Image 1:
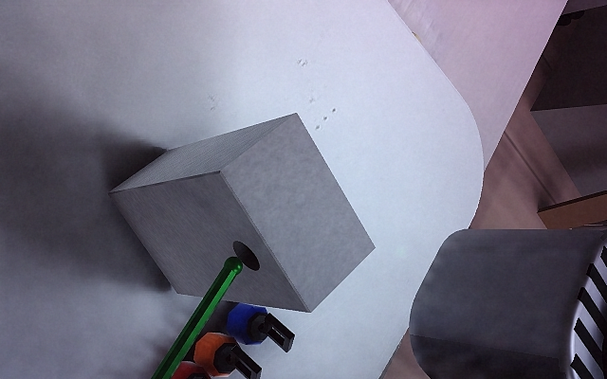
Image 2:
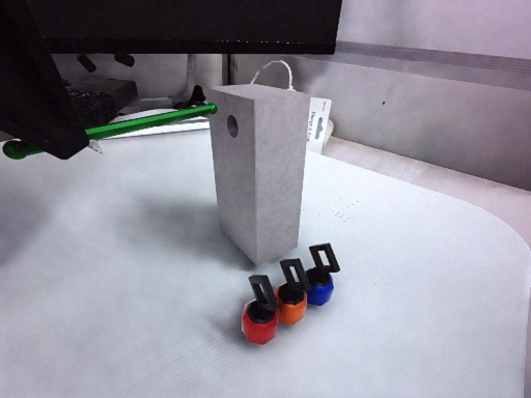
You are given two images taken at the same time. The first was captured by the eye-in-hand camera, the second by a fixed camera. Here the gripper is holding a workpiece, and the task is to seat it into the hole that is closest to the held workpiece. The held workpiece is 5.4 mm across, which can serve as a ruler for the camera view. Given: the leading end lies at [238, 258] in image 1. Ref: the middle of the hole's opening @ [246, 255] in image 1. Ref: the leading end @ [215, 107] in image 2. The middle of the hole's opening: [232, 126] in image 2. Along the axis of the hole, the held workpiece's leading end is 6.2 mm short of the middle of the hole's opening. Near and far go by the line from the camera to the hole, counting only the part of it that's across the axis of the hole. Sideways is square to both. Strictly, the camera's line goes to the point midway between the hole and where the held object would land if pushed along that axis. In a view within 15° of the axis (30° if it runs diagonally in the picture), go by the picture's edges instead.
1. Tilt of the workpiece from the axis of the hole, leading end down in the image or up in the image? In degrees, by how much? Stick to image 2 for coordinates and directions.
Up, 5 degrees
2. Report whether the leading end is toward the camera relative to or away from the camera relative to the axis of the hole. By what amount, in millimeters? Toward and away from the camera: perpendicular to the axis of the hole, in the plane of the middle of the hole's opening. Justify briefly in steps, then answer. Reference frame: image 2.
Image 2: leading end at [215, 107], hole at [232, 126]
Image 1: leading end at [238, 258], hole at [246, 255]
Let g be the gap along the axis, d the offset away from image 2's camera, and s the offset downward in image 2
s ≈ -9.5 mm
In image 2 it looks 6.2 mm out along the axis: 0.89 g + 0.45 d + 0.02 s = 6.2
In image 1 it looks -0.9 mm across the axis (down is positive): -0.99 d - 0.11 s = -0.9
Solving: g = 6.2 mm, d = 2.0 mm
Final answer: Away, 2.0 mm
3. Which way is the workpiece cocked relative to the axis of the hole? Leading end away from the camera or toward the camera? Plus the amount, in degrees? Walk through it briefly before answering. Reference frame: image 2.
If it were straight, the workpiece would be seen about 66° from end-on
It's seen about 49° from end-on
Its back end leans 66 - 49 = 17° toward the camera, so its leading end points away from the camera
Final answer: Away, 17 degrees
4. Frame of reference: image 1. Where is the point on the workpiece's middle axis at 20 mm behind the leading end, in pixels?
[198, 319]
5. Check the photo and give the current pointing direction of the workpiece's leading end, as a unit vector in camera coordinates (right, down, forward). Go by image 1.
[0.49, -0.78, 0.39]
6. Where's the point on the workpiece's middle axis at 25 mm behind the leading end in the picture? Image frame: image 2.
[170, 117]
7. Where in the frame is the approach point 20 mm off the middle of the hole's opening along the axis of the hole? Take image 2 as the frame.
[193, 132]
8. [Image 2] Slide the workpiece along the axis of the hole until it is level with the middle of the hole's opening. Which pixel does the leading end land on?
[227, 106]
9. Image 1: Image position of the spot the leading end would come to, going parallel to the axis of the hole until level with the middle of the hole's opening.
[253, 244]
